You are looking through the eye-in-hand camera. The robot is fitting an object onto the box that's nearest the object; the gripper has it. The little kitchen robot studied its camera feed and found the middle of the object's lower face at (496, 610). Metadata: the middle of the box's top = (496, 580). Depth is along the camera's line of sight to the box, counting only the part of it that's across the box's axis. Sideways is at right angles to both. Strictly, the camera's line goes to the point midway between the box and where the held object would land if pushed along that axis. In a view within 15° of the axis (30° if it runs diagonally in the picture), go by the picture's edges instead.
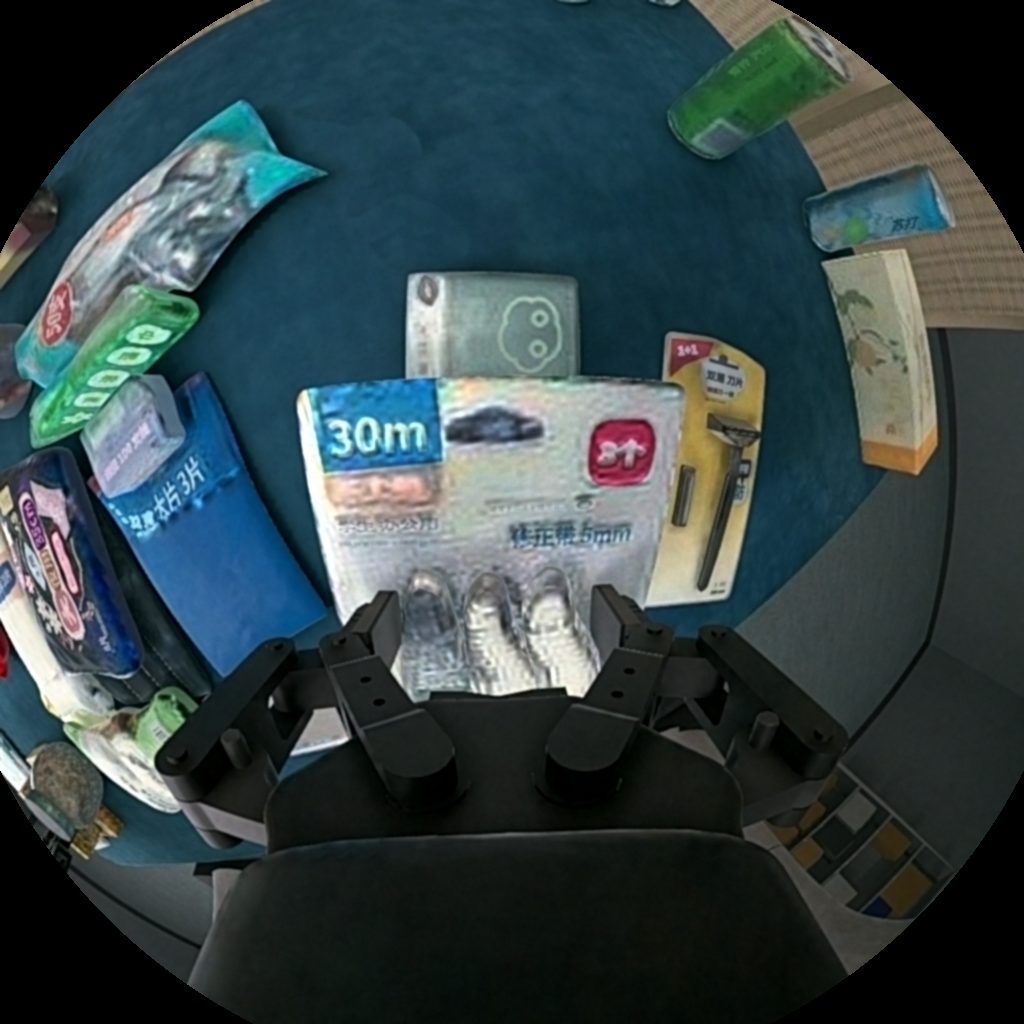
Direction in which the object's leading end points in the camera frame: [-0.06, -0.39, 0.92]
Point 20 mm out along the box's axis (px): (505, 599)
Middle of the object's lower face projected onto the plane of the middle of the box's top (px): (485, 581)

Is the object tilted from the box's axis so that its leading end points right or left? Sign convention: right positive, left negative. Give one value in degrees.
12

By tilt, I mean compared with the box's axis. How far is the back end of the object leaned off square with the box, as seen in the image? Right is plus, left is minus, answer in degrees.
-12°

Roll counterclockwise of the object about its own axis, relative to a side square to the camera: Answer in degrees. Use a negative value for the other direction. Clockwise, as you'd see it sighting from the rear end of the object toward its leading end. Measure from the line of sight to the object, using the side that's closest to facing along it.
-1

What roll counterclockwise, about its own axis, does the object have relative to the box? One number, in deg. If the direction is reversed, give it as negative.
1

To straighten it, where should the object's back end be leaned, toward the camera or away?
It should be leaned toward the camera.

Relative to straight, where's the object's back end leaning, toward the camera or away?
It's leaning away from the camera.
